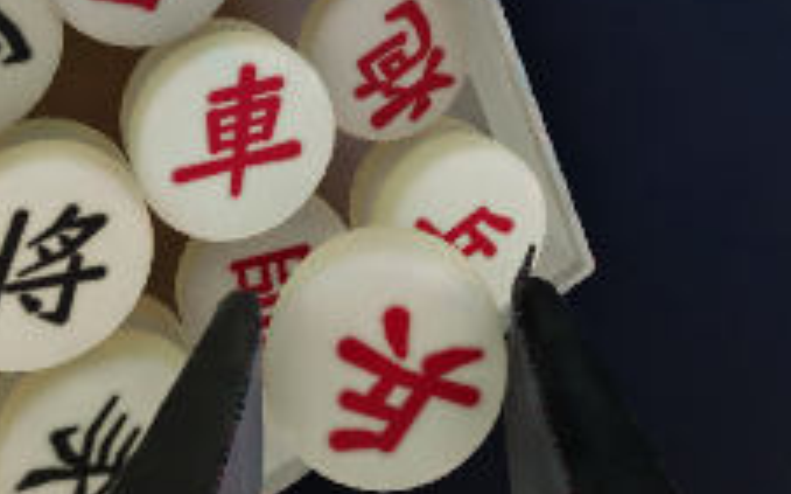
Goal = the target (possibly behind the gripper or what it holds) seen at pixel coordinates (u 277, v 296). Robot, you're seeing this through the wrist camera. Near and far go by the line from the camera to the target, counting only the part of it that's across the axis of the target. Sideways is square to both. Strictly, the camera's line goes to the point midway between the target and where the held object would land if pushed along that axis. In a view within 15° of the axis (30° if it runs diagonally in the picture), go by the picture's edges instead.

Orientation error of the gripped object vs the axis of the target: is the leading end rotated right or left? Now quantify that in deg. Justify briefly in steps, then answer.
Leading end at (385,331)
10 mm back along its center line: (384,383)
If it were straight, that would be at (420,382)
The difference has a component of 31.9 px left
At about 10.01 px/mm, that's 31.9 / 10.01 = 3.2 mm
Its back end leans asin(3.2 / 10) = 19° that way, so its leading end points right
=> Right, 19 deg
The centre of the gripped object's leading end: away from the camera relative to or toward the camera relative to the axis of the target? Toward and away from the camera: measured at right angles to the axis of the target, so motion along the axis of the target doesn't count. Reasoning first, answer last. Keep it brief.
Leading end at (385,331), target at (277,296)
Gap along the axis ≈ 29.4 mm
Pushed straight on, it lands at (311,222)
Its miss has a component of 39.8 px toward the camera
Scale that way ≈ 6.14 px/mm
Offset = 39.8 / 6.14 = 6.5 mm
=> Toward
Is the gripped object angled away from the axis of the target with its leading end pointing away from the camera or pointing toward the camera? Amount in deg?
Away, 13 deg
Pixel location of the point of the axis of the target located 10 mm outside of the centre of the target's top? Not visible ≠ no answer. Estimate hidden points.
(296,333)
